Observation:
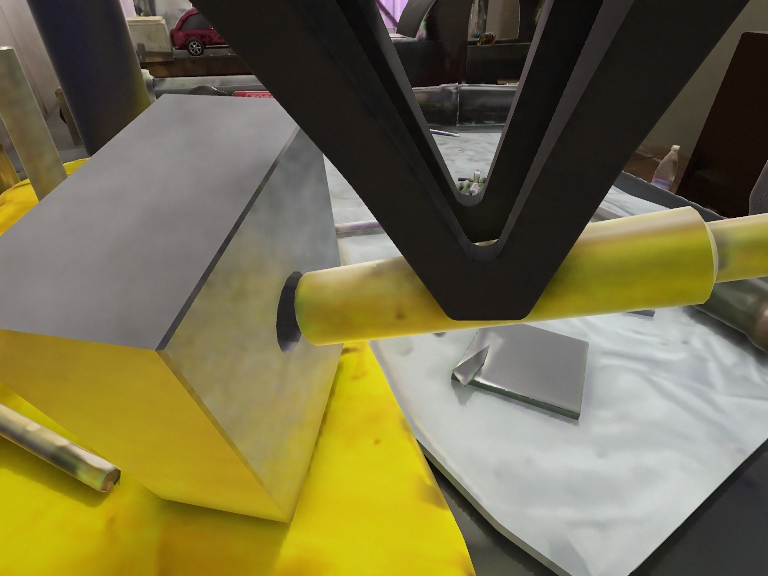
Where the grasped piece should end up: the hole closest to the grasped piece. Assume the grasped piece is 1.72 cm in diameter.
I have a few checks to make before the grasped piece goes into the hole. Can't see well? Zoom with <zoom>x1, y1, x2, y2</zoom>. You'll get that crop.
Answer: <zoom>210, 210, 400, 400</zoom>
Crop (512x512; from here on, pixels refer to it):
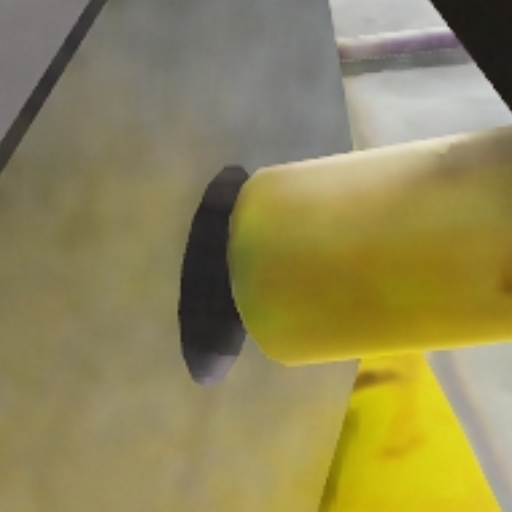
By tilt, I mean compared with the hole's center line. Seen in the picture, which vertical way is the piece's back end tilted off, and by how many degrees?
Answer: Up, 13°
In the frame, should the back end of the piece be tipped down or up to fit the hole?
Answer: down
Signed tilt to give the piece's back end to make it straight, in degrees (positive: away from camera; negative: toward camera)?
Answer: +12°
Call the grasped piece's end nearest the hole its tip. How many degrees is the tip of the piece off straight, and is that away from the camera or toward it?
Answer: 12°, away from the camera
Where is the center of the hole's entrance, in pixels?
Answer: [224, 275]
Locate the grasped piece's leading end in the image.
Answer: [276, 266]
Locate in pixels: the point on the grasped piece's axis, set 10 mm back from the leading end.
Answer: [380, 251]
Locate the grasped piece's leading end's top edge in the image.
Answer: [269, 168]
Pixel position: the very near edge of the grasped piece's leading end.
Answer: [223, 264]
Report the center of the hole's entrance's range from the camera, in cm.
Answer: 10.3 cm
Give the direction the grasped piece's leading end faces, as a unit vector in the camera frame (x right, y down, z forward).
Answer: [-0.93, 0.14, 0.33]
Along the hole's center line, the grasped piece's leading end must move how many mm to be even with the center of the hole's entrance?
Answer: 4 mm
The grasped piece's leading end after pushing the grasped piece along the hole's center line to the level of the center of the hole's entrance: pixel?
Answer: [232, 261]
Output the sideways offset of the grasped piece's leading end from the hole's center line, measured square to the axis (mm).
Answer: 2
